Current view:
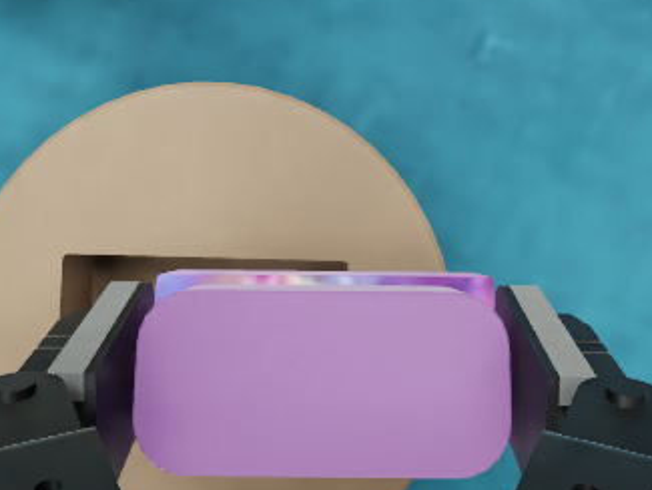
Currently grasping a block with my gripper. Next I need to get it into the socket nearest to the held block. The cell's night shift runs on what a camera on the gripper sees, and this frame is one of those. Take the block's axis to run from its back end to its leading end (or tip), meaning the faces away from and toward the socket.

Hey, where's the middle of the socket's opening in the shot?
(202, 332)

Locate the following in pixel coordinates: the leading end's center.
(325, 351)

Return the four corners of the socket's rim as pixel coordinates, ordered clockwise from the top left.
(62, 253), (348, 261), (345, 413), (54, 405)

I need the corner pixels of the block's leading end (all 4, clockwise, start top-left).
(174, 269), (478, 272), (481, 435), (166, 432)

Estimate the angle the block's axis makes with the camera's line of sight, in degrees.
7°

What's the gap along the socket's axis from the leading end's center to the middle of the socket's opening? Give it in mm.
Can't tell exactly when looking along the axis: probably 0 to 19 mm. A side view would settle it.

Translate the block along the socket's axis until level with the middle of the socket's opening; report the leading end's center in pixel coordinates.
(326, 336)

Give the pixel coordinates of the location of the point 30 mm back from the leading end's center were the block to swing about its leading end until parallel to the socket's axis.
(320, 390)

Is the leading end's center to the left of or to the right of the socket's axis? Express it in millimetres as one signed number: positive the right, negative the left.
27.1

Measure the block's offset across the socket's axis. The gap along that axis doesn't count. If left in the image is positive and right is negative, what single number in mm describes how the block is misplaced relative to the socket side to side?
-27.1 mm

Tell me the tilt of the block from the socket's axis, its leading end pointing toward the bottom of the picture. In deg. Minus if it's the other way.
5

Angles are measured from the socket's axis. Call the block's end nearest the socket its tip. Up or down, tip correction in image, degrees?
Up 5°

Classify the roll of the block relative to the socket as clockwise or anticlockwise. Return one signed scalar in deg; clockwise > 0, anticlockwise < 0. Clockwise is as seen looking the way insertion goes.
-1

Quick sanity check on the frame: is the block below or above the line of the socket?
Below

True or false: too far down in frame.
True

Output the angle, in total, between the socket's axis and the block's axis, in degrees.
6°
